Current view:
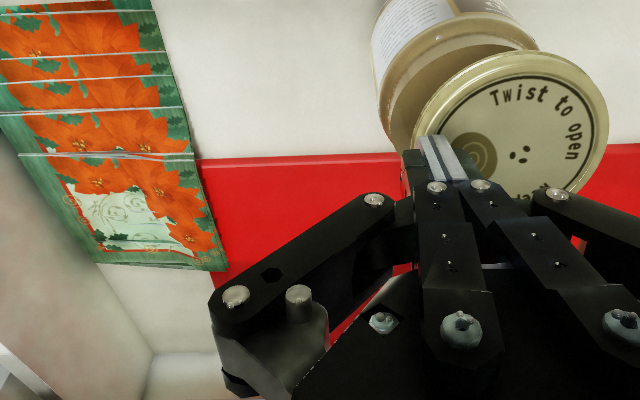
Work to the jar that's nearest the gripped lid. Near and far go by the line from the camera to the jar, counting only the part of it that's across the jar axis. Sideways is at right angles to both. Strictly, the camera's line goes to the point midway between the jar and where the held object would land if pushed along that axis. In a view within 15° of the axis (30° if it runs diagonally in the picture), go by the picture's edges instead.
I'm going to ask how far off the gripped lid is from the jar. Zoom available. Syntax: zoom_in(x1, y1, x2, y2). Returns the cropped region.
zoom_in(250, 0, 640, 390)
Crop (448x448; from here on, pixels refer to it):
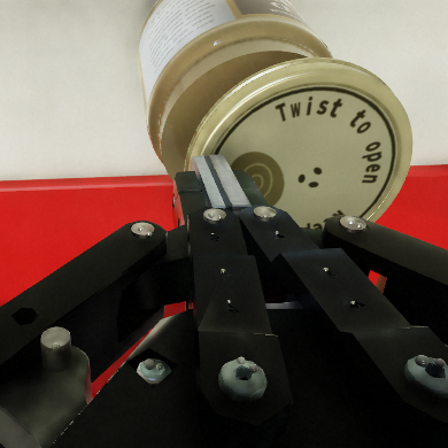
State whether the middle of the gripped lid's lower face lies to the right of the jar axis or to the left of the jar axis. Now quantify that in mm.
7.8 mm right
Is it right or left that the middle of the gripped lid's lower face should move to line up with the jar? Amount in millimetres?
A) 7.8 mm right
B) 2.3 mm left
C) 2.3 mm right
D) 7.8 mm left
D
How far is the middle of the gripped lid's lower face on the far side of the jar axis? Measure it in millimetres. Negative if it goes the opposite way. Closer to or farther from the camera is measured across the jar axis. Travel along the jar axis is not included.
6.2
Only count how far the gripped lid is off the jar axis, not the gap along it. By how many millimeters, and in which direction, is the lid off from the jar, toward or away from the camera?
6.2 mm away from the camera
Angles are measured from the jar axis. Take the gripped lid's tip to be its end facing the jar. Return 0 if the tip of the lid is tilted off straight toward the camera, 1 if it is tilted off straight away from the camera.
1
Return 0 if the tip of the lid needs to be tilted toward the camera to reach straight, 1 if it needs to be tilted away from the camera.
0
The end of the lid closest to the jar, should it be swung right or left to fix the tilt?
It should be swung right.
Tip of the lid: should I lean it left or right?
Right.
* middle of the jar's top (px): (251, 138)
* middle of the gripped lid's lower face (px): (290, 165)
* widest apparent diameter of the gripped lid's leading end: 231 px
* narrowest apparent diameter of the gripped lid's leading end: 179 px
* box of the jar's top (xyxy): [161, 51, 347, 206]
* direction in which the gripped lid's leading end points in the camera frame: [0.02, -0.55, 0.84]
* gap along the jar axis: 15.4 mm
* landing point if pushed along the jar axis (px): (278, 141)
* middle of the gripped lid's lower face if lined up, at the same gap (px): (262, 162)
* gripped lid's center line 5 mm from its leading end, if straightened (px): (294, 173)
